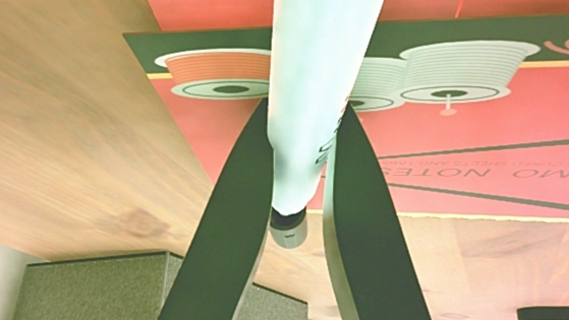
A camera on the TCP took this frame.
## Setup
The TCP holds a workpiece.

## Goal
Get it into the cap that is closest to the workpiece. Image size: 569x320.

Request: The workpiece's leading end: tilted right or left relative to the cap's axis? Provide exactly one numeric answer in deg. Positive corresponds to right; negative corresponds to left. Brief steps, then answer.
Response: Leading end at (284, 210)
50 mm back along its center line: (296, 154)
If it were straight, that would be at (272, 157)
The difference has a component of 24.1 px right
At about 4.13 px/mm, that's 24.1 / 4.13 = 5.8 mm
Its tail end leans asin(5.8 / 50) = 7° that way, so its leading end points left
So: -7

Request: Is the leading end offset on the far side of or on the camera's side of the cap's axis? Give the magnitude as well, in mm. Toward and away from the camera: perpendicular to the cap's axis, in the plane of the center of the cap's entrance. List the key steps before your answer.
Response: Leading end at (284, 210), cap at (284, 208)
Gap along the axis ≈ 3.9 mm
Pushed straight in, it lands at (285, 213)
Its miss has a component of 5.7 px towards the camera
Scale that way ≈ 2.93 px/mm
Offset = 5.7 / 2.93 = 1.9 mm
So: Camera's side, 1.9 mm

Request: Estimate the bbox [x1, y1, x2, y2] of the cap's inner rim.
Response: [265, 190, 302, 226]

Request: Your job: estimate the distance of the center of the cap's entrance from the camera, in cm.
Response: 18.3 cm

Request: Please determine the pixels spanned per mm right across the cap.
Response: 3.0
